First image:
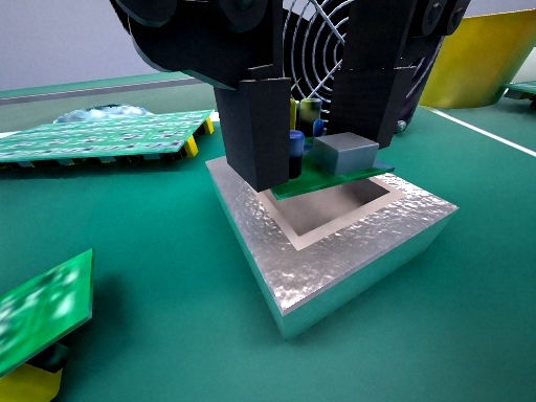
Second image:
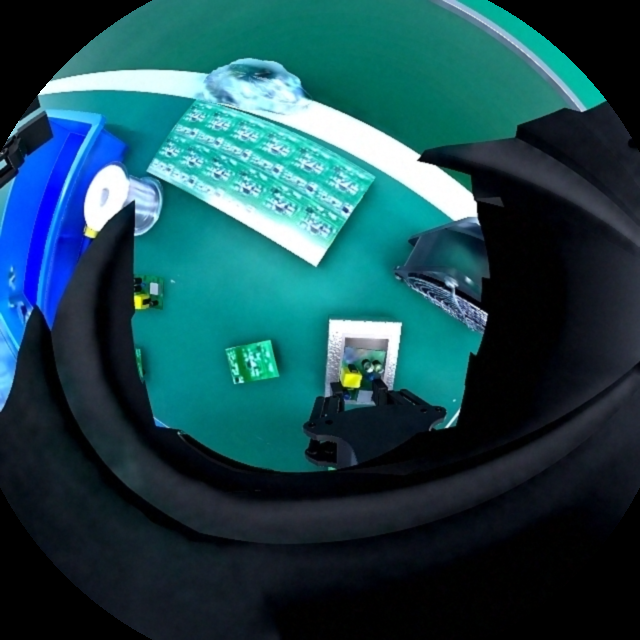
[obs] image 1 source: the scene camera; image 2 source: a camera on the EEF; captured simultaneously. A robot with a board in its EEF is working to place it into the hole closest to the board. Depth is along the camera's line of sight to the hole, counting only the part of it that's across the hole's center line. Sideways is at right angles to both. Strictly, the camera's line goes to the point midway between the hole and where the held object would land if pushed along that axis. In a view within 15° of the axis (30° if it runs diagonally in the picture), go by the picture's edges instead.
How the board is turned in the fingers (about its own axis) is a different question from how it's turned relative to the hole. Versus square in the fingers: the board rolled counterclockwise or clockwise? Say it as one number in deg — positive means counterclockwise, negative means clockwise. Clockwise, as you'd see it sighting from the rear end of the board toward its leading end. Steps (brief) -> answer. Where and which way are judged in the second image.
Across its leading end, its midline runs from (339,373) to (379,376)
Square in the fingers, that would run from (339,376) to (380,373)
So it's rolled about 10° clockwise
So: -10

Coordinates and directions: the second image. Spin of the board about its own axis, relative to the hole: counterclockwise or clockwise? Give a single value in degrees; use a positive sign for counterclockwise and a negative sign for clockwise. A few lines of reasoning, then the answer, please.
Across its leading end, its midline runs from (339,373) to (379,376)
Matched to the hole, that would run from (339,375) to (380,374)
So it's rolled about 6° clockwise
So: -6

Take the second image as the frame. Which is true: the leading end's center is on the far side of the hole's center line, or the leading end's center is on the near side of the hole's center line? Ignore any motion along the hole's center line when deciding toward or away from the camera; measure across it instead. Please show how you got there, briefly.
The second image: leading end at (360,375), hole at (364,365)
The first image: leading end at (297,152), hole at (303,176)
Let g be the gap along the axis, d the offset away from the second image's camera, and s the offset to the right in the second image
s ≈ -6.6 mm
In the second image it looks 6.4 mm out along the axis: 0.41 g + 0.91 d + 0.03 s = 6.4
In the first image it looks 8.5 mm out along the axis: 0.83 g - 0.27 d + 0.49 s = 8.5
Solving: g = 14.4 mm, d = 0.8 mm
So: far side
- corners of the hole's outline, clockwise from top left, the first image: (240,165), (306,143), (390,191), (298,236)
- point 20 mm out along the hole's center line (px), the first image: (305,129)
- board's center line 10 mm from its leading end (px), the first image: (299,123)
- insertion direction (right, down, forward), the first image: [0.09, 0.75, 0.65]
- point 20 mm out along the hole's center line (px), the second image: (368,374)
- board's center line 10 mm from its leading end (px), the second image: (363,379)
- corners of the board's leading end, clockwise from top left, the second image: (344,346), (385,350), (373,401), (335,398)
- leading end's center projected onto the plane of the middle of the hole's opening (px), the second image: (358,368)
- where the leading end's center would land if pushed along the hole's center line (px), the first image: (297,184)

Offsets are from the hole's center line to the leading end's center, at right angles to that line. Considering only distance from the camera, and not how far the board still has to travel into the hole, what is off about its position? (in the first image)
It is too close to the camera

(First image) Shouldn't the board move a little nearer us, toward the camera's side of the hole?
No

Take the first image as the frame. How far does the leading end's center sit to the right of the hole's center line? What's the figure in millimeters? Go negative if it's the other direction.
-2.6

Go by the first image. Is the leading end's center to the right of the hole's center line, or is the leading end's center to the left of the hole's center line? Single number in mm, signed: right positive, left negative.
-2.6

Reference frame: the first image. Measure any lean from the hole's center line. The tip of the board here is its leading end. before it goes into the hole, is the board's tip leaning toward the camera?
yes
